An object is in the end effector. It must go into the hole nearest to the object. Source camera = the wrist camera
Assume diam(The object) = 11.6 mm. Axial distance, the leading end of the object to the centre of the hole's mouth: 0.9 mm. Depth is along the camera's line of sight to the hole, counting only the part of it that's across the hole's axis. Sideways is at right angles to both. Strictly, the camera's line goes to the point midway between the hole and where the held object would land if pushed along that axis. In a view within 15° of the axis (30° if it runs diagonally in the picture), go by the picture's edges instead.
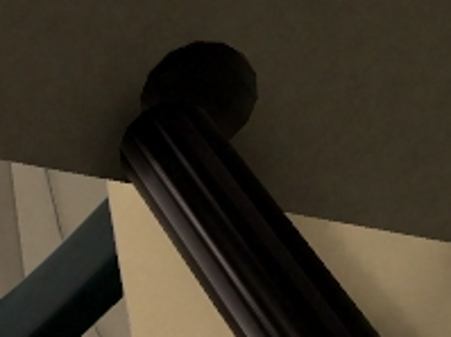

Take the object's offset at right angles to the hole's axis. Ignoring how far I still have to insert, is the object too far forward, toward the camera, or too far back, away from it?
It's too far back.

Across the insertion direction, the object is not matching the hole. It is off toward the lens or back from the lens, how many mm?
Back from the lens, 2 mm.

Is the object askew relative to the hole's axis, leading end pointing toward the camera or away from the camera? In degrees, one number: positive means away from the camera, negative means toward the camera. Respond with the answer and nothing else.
-3

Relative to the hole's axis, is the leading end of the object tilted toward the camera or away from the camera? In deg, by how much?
3° toward

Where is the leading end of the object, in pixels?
(168, 146)

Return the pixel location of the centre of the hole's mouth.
(199, 97)

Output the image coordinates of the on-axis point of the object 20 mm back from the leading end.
(236, 240)

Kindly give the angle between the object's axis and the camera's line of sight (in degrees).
37

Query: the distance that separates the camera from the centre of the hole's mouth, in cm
18.3 cm

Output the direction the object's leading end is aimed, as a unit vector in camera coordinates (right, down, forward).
[-0.50, -0.57, 0.65]

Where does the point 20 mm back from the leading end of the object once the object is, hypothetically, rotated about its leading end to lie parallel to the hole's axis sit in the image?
(232, 234)

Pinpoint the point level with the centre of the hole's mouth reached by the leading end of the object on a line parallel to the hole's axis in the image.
(165, 142)
